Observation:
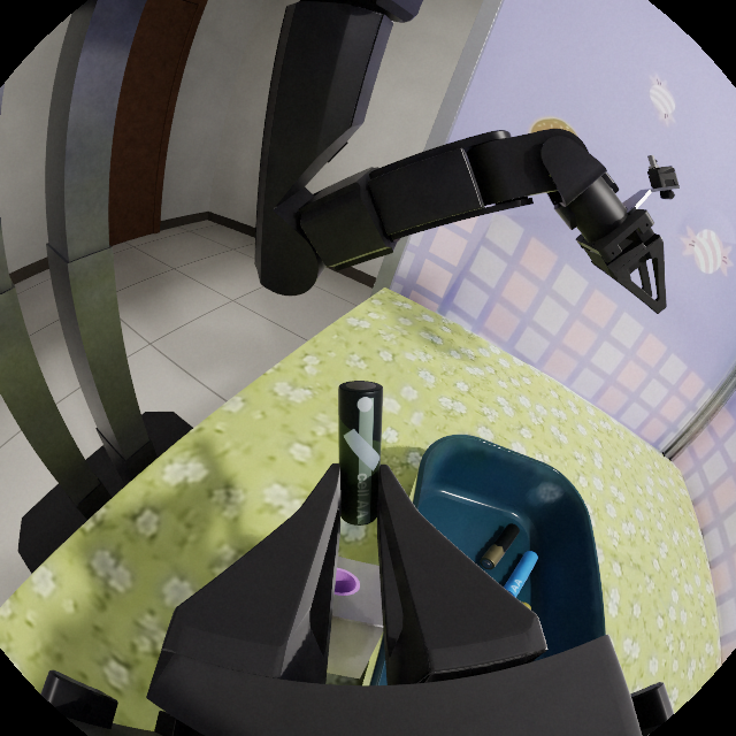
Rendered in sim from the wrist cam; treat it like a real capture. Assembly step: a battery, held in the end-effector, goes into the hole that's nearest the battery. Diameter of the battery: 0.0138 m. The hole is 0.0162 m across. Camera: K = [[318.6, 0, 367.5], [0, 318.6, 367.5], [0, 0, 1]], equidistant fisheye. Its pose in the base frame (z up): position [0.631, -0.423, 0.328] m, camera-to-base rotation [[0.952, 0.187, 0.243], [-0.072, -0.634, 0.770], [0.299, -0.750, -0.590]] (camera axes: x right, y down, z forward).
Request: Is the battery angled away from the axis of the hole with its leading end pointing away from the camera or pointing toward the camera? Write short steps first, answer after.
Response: If it were straight, the battery would be seen about 64° from end-on
It's seen about 51° from end-on
Its rear end leans 64 - 51 = 13° toward the camera, so its leading end points away from the camera
Final answer: Away

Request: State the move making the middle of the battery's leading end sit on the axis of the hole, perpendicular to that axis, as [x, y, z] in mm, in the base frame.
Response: [1.0, 4.3, -3.3]

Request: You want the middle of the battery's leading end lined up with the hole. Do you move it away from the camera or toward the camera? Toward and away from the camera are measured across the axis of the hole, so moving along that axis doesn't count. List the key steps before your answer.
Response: Leading end at (358, 517), hole at (337, 580)
Gap along the axis ≈ 36.1 mm
Pushed straight in, it lands at (337, 588)
Its miss has a component of 7.7 px toward the camera
Scale that way ≈ 1.4 px/mm
Offset = 7.7 / 1.4 = 5.5 mm
Final answer: Away

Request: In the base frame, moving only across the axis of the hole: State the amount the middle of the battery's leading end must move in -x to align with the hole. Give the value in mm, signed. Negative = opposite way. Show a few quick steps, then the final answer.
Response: Move right ≈ -0.8 mm, along [0.94, -0.30, 0.15]
Move away from the camera ≈ 5.5 mm, along [0.33, 0.74, -0.58]
x: -0.8 × 0.94 + 5.5 × 0.33 = 1.1 mm
Final answer: -1.1

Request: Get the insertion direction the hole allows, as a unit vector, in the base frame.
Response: [-0.06, -0.60, -0.80]

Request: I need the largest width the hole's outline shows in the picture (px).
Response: 39 px

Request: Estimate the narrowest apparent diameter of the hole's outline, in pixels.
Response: 22 px

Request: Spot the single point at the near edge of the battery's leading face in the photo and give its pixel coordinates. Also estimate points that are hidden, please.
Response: (356, 528)

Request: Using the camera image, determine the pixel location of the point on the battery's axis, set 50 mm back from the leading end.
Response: (360, 386)

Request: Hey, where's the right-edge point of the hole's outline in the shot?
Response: (356, 585)

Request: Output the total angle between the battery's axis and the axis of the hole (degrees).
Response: 18 degrees
